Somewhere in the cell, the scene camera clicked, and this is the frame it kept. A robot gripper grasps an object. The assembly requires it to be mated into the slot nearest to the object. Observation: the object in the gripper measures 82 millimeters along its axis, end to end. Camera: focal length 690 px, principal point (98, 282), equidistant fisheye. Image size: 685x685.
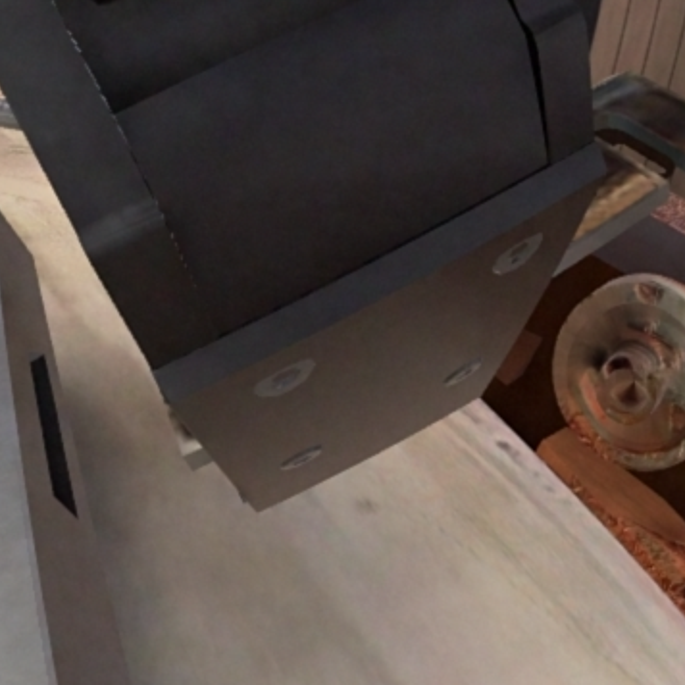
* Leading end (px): (158, 381)
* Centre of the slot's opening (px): (48, 415)
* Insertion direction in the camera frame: [-0.86, 0.50, 0.12]
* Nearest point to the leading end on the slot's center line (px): (146, 362)
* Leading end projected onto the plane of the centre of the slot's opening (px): (61, 433)
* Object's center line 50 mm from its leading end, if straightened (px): (510, 171)
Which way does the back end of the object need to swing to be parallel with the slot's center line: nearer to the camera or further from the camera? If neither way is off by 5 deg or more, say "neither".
neither
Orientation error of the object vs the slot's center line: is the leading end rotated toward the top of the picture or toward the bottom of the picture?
Up
